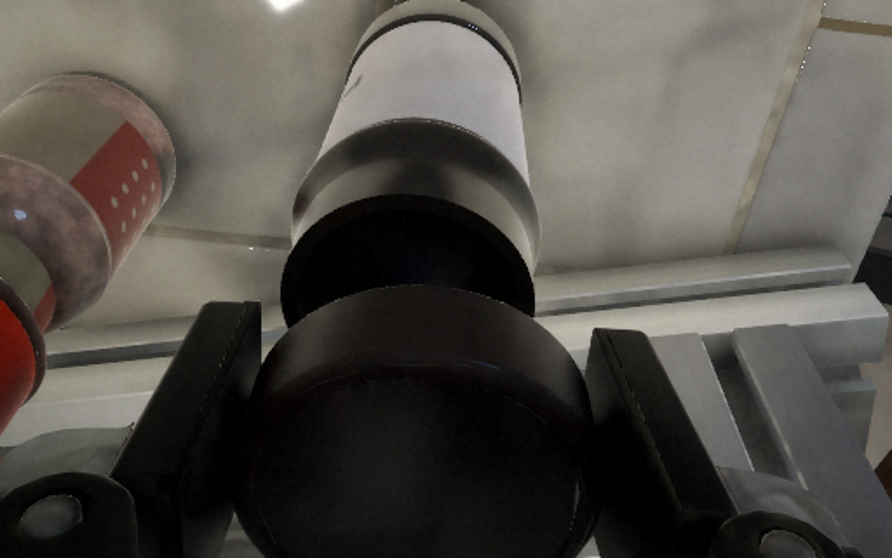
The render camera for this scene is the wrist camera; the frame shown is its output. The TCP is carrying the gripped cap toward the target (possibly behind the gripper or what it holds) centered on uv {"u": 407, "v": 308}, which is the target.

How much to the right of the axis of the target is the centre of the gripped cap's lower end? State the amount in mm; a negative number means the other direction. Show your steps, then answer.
Leading end at [421, 424], target at [407, 308]
Gap along the axis ≈ 23.7 mm
Pushed straight on, it lands at [428, 318]
Its miss has a component of 21.8 px to the right
Scale that way ≈ 6.34 px/mm
Offset = 21.8 / 6.34 = 3.4 mm
Answer: 3.4
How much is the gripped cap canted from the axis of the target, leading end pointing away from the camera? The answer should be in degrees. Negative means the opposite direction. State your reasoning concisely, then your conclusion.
Leading end at [421, 424]
10 mm back along its center line: [418, 480]
If it were straight, that would be at [417, 481]
The difference has a component of 0.9 px nearer to the camera
At about 5.62 px/mm, that's 0.9 / 5.62 = 0.2 mm
Its rear end leans asin(0.2 / 10) = 1° that way, so its leading end points further from the camera
Answer: 1
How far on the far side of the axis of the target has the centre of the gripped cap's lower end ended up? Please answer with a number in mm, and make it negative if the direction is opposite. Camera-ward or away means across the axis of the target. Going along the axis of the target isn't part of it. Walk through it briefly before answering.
Leading end at [421, 424], target at [407, 308]
Gap along the axis ≈ 23.7 mm
Pushed straight on, it lands at [428, 318]
Its miss has a component of 8.5 px further from the camera
Scale that way ≈ 5.12 px/mm
Offset = 8.5 / 5.12 = 1.7 mm
Answer: 1.7
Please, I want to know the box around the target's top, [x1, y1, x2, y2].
[280, 194, 534, 402]
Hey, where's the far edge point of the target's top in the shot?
[399, 403]
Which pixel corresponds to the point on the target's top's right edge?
[535, 319]
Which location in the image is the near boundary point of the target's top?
[416, 193]
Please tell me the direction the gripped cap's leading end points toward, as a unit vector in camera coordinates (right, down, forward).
[0.01, -0.54, 0.84]
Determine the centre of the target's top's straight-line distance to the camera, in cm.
12.5 cm
